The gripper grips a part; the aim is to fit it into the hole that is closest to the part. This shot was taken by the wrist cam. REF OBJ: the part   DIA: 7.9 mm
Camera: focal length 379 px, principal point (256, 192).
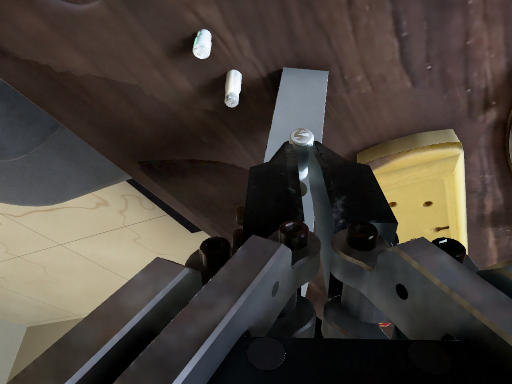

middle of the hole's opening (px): (296, 189)
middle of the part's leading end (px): (298, 173)
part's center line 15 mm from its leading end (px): (300, 145)
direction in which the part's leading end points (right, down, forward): [0.03, 0.60, 0.80]
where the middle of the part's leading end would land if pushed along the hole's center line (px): (294, 201)
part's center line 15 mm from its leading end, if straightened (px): (301, 145)

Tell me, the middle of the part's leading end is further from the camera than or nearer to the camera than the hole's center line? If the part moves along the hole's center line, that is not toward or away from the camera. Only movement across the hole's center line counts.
nearer

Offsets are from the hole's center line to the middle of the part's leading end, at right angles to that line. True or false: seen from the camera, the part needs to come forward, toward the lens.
False

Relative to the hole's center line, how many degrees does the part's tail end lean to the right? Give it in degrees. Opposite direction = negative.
-1
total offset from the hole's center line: 6.5 mm
